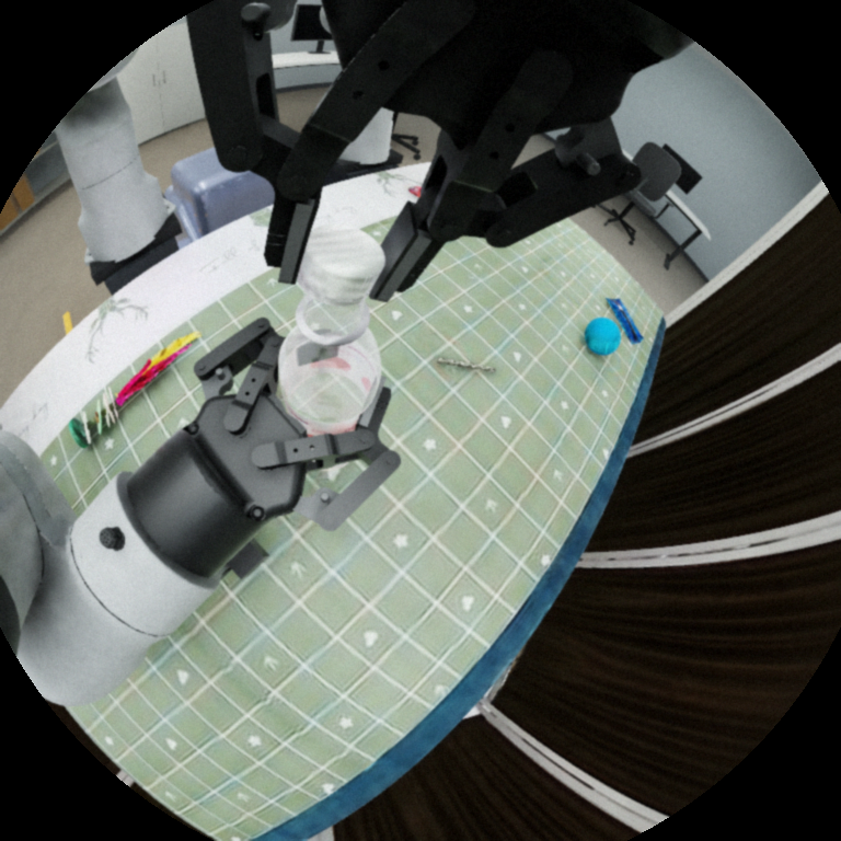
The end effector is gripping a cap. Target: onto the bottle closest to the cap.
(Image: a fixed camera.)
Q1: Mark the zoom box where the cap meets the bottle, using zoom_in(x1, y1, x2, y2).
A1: zoom_in(280, 180, 450, 350)
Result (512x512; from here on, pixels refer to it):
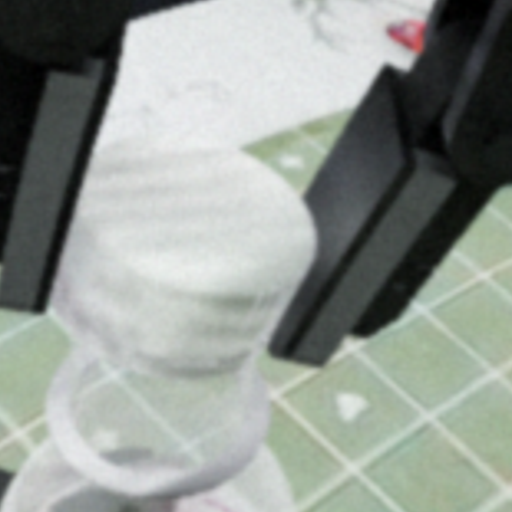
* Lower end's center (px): (163, 292)
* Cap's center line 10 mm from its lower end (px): (186, 238)
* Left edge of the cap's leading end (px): (47, 269)
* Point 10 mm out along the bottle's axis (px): (162, 356)
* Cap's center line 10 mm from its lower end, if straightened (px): (169, 236)
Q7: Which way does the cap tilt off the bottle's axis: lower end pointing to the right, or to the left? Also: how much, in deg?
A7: Left, 12°
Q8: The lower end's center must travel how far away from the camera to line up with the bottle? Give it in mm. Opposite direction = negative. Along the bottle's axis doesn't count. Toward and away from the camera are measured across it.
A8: -2.9
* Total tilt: 12°
